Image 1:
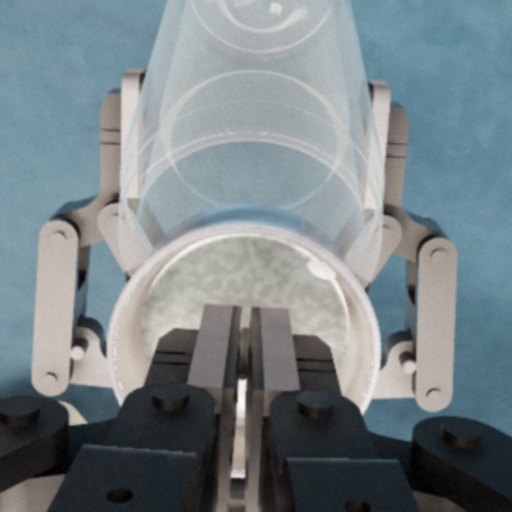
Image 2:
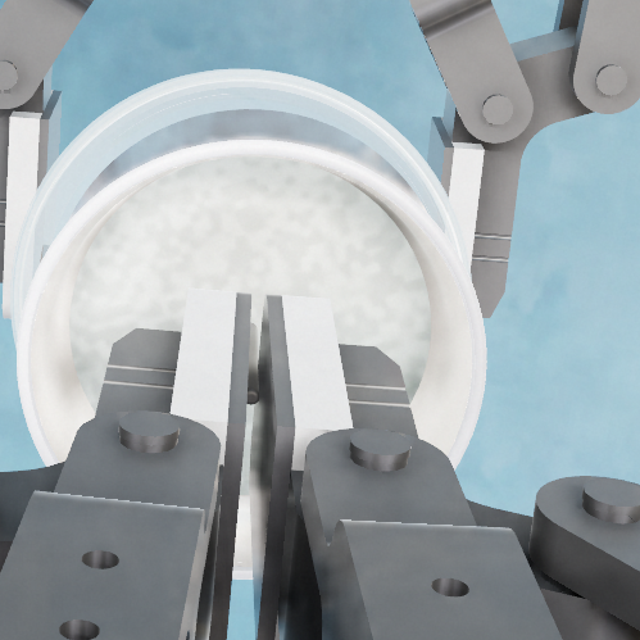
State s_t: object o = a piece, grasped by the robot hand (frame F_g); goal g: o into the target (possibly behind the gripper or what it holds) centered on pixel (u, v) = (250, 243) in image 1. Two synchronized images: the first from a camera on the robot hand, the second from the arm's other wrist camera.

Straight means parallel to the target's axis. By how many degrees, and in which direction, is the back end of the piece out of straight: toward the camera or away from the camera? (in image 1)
19.3°, toward the camera
